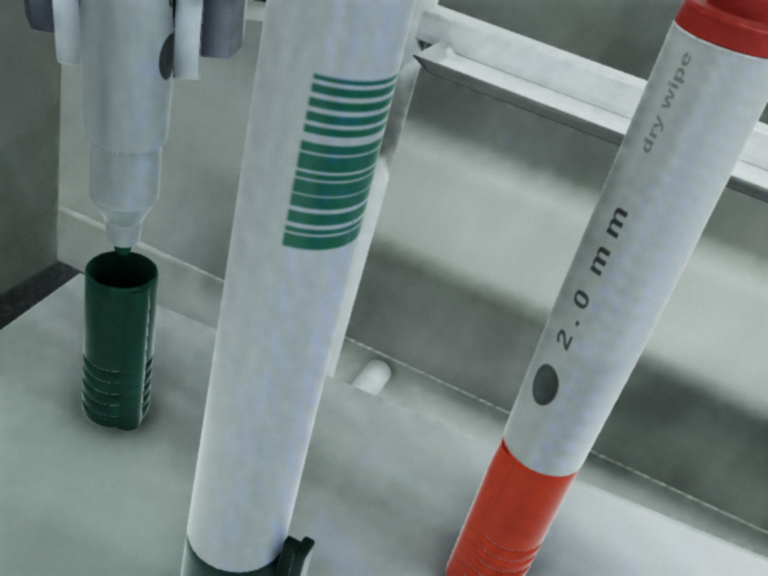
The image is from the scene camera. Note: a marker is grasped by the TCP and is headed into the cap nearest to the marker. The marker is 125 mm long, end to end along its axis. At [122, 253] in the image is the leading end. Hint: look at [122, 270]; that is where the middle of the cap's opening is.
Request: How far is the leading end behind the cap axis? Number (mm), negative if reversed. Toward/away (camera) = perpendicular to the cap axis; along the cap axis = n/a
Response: 0
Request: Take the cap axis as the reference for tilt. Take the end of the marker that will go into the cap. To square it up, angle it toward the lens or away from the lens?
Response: Toward the lens
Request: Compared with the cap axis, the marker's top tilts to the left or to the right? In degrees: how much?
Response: Left, 2°
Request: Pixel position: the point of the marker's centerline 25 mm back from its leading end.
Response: [126, 156]
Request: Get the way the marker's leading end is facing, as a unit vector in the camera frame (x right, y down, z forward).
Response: [-0.22, 0.77, 0.60]
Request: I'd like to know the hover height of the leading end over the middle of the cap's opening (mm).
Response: 5 mm
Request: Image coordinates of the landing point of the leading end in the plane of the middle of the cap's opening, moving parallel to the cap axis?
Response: [121, 271]
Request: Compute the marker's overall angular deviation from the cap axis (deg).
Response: 4°
